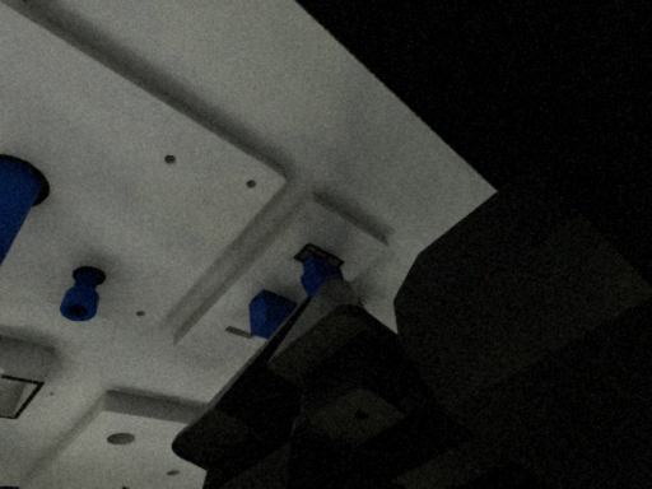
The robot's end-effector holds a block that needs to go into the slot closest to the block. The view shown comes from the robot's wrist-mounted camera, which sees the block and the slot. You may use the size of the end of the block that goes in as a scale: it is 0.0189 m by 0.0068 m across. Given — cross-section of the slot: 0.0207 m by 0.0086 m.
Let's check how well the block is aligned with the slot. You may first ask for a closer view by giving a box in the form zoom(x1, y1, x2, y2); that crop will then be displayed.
zoom(240, 200, 370, 330)
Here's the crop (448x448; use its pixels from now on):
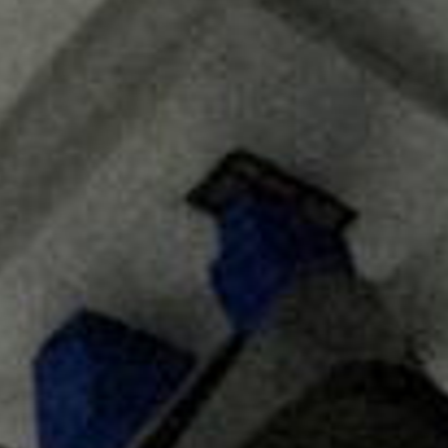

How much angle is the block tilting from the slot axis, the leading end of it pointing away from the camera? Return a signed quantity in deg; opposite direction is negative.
0

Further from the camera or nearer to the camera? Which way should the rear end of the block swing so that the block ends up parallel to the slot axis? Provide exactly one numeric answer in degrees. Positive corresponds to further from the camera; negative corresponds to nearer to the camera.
0

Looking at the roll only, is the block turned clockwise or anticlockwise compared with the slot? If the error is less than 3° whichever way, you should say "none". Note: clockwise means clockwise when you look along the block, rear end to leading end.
none

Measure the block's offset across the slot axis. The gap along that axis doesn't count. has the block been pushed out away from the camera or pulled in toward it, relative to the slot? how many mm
pulled in toward the camera, 2.5 mm

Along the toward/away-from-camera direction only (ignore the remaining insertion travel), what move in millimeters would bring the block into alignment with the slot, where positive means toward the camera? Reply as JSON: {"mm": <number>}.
{"mm": -2.5}
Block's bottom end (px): (281, 225)
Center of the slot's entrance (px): (274, 207)
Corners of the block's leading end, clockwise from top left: (213, 213), (247, 183), (346, 236), (313, 265)
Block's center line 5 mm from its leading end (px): (288, 253)
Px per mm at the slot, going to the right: 7.2
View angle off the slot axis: 46°
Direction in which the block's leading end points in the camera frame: [-0.18, -0.68, 0.71]
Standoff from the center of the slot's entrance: 0.0061 m
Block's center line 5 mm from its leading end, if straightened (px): (288, 252)
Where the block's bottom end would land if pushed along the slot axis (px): (273, 194)
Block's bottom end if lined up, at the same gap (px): (282, 238)
